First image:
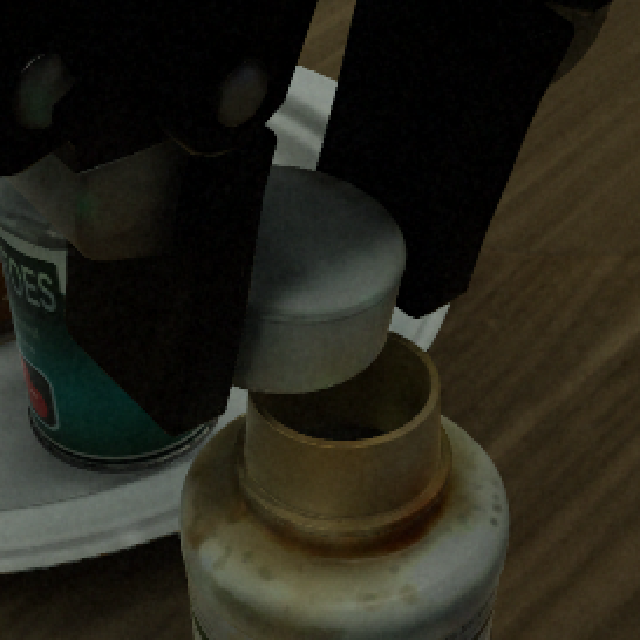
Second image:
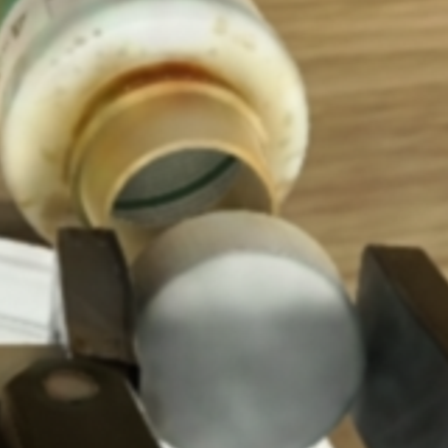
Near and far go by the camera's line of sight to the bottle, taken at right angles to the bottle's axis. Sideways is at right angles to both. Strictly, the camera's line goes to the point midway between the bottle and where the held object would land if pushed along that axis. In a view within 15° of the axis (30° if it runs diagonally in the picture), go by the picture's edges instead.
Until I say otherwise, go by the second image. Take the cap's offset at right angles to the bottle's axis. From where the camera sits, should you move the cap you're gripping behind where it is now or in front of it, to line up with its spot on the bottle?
In front
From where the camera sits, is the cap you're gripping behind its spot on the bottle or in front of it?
Behind
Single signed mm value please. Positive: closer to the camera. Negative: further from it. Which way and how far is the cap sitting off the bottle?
-9.5
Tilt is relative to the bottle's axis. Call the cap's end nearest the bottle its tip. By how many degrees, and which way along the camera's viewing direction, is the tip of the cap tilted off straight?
10° away from the camera
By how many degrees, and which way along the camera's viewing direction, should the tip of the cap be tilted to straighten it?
10° toward the camera
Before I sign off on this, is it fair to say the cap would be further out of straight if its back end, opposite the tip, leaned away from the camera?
No
